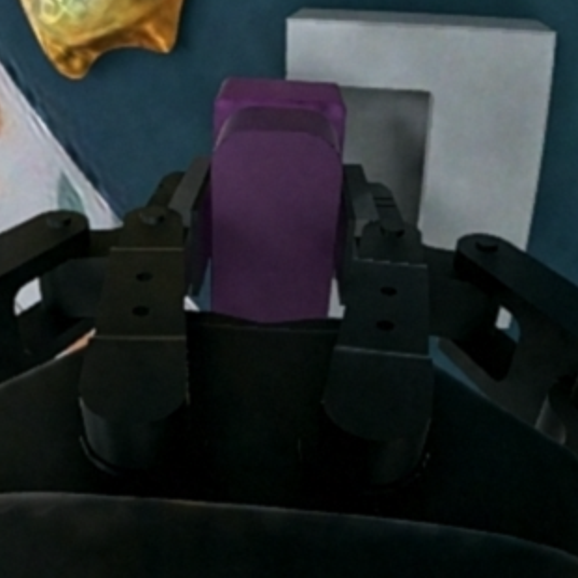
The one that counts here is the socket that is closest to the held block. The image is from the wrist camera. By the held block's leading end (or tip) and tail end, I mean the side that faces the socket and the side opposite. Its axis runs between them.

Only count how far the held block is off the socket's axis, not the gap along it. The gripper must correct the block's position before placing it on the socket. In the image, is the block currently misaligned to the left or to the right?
To the left

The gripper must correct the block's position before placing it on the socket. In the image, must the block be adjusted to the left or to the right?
To the right

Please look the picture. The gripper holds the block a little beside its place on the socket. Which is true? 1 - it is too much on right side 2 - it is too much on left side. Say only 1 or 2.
2

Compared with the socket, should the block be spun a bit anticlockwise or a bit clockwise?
anticlockwise

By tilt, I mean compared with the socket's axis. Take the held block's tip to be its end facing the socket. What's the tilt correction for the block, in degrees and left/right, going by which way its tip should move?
11° right
